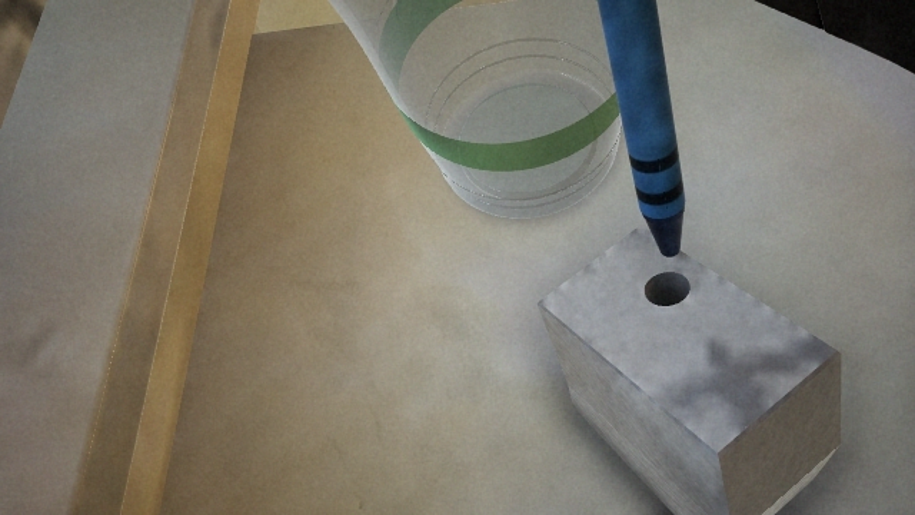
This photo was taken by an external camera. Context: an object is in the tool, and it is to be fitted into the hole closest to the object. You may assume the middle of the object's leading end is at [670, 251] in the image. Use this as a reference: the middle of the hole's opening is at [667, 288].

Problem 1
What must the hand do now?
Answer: Shift the object 2.0 mm to the left and 1.6 mm further from the camera. Then guide it straight in.
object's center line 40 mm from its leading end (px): [639, 70]
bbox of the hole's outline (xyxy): [644, 272, 690, 306]
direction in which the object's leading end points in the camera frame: [0.30, 0.67, 0.68]
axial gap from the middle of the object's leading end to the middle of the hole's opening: 11.6 mm
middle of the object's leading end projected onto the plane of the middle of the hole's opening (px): [678, 292]
